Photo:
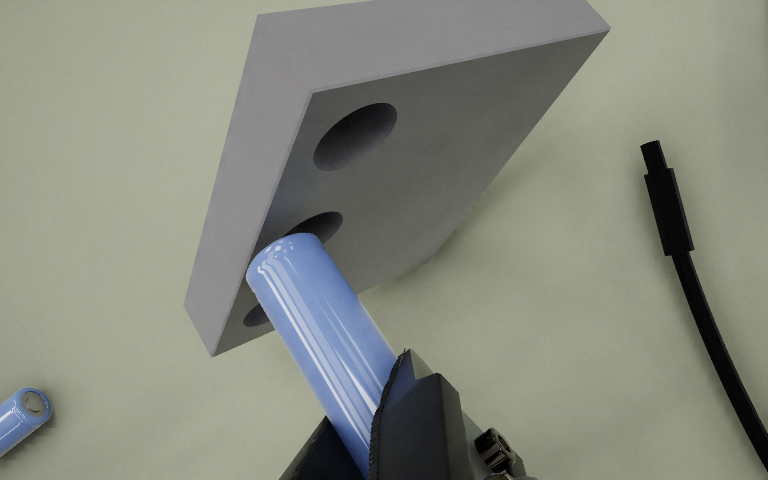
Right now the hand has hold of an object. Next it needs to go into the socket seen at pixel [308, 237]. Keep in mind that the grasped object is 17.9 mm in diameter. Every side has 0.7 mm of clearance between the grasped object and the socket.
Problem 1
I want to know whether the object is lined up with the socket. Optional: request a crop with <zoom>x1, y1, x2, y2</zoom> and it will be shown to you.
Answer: <zoom>140, 150, 470, 480</zoom>
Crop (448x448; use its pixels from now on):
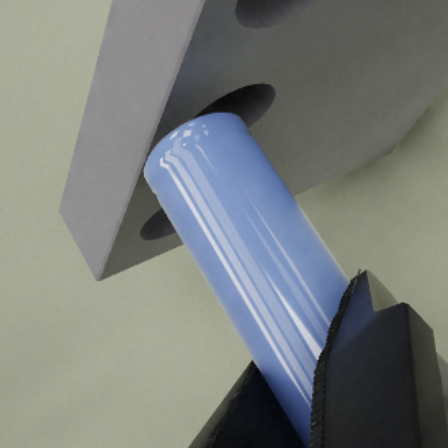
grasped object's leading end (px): (191, 145)
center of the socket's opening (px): (228, 118)
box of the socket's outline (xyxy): [179, 83, 275, 151]
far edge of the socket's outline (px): (237, 135)
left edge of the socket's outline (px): (180, 147)
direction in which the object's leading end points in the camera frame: [-0.54, -0.76, 0.37]
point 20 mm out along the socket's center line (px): (287, 210)
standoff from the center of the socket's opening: 5.8 mm
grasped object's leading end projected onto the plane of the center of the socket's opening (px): (174, 116)
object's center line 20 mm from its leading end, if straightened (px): (255, 248)
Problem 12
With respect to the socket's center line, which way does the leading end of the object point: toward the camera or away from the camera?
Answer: away
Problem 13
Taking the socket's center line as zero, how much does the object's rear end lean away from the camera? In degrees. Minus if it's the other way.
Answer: -4
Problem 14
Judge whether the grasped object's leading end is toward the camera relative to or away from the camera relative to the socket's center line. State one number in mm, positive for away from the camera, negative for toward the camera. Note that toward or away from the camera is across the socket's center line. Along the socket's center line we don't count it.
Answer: -12.9
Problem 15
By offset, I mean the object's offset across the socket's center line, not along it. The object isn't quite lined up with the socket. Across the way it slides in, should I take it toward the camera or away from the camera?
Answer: away
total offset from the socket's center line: 14.9 mm
